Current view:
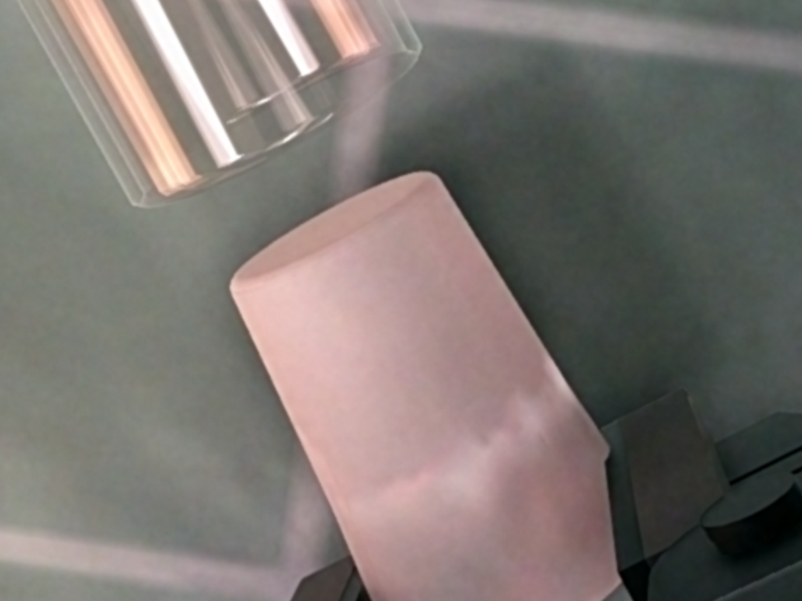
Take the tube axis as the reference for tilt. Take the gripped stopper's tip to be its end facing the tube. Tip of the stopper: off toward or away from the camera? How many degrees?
Away, 4°
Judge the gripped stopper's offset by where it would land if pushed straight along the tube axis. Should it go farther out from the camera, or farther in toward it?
Farther in toward the camera, 10.4 mm.
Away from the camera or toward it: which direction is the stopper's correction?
Toward the camera.
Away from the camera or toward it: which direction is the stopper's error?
Away from the camera.
